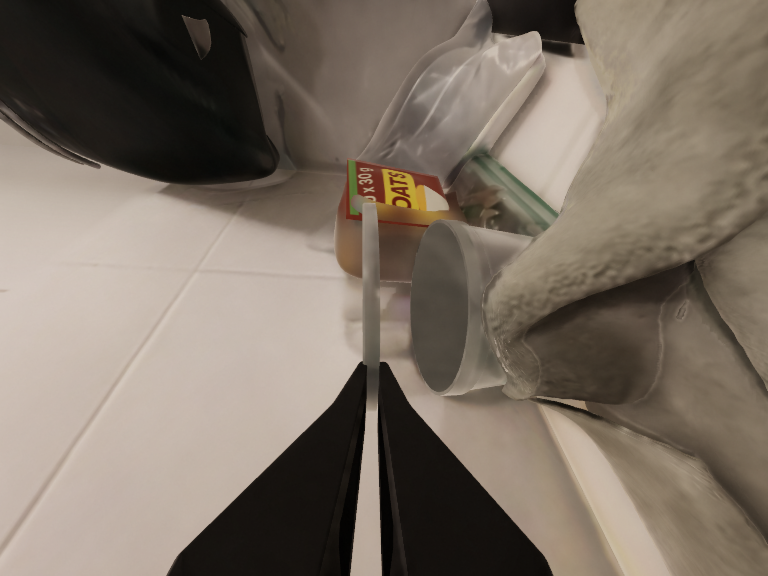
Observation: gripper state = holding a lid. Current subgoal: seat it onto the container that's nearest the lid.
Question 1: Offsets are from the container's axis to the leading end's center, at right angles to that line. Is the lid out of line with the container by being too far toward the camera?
Yes
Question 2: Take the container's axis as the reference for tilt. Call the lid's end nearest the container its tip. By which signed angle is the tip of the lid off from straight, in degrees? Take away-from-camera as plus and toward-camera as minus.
-3°
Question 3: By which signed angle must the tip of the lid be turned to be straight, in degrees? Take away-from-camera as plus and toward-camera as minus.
+3°
